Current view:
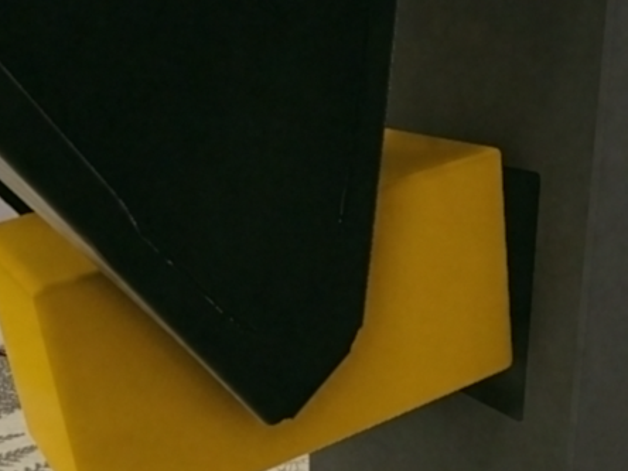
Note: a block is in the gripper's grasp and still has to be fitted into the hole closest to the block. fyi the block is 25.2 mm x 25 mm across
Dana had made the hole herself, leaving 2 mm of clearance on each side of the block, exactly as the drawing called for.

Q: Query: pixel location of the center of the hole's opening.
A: [445, 272]
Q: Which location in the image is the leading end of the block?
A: [436, 237]
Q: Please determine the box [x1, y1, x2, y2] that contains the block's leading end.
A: [365, 121, 516, 366]
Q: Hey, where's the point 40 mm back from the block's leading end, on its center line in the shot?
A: [122, 344]
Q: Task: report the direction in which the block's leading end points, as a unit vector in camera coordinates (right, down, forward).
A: [0.88, -0.29, 0.39]
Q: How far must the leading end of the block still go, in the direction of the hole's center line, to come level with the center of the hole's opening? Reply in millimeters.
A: 3.8 mm
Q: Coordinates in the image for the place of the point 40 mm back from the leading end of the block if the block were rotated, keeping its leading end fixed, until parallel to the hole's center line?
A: [116, 288]
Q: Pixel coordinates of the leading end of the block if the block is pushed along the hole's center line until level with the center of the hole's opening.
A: [461, 233]
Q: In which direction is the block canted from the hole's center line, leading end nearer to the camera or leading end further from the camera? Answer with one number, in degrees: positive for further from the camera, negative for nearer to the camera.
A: -4
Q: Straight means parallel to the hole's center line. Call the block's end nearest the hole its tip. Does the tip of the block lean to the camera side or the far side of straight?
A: It leans to the camera side, by 4°.
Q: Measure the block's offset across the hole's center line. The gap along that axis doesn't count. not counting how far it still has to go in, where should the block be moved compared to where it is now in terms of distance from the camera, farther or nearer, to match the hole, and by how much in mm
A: farther, 4.1 mm
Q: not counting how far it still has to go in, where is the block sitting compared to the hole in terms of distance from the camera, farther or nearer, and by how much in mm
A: nearer, 4.1 mm
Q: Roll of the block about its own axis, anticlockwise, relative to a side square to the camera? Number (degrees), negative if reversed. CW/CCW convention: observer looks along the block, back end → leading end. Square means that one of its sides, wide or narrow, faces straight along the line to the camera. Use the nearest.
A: -24
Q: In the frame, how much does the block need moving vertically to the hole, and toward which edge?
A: 4.5 mm, toward the bottom edge
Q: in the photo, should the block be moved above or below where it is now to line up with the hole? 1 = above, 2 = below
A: 2
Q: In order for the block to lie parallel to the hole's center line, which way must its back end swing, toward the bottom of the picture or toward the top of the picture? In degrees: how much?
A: Up, 8°
